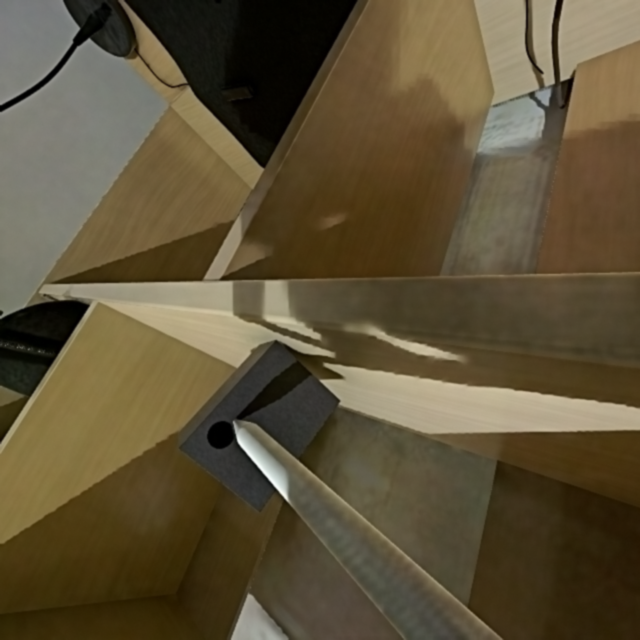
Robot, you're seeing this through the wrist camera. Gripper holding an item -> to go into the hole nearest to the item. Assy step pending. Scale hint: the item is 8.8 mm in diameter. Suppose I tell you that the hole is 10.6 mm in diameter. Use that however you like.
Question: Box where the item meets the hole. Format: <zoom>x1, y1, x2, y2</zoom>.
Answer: <zoom>190, 370, 290, 470</zoom>
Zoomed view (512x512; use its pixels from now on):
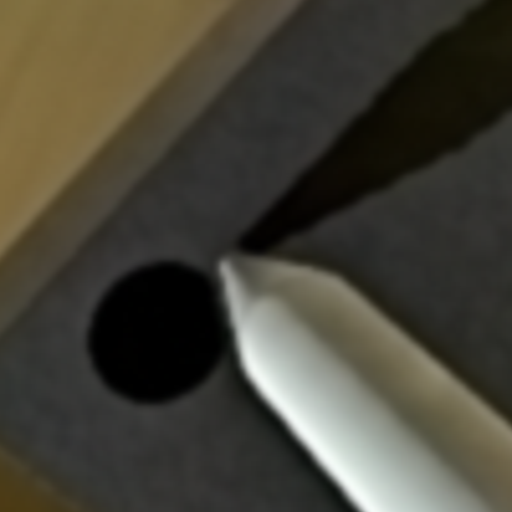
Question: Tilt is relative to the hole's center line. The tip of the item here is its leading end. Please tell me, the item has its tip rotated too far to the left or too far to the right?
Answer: Too far to the left.
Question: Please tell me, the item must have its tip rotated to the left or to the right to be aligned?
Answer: To the right.
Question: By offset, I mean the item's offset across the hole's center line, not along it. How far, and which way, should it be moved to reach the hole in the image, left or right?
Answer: 5 mm left
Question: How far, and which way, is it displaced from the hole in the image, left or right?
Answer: 5 mm right
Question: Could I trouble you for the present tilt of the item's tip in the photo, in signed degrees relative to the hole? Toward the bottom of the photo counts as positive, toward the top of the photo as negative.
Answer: -9°
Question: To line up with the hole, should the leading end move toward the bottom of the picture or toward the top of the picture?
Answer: down
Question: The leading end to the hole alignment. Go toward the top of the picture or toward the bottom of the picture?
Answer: down
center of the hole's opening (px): (160, 332)
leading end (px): (230, 261)
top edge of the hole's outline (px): (163, 261)
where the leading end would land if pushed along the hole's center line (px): (228, 259)
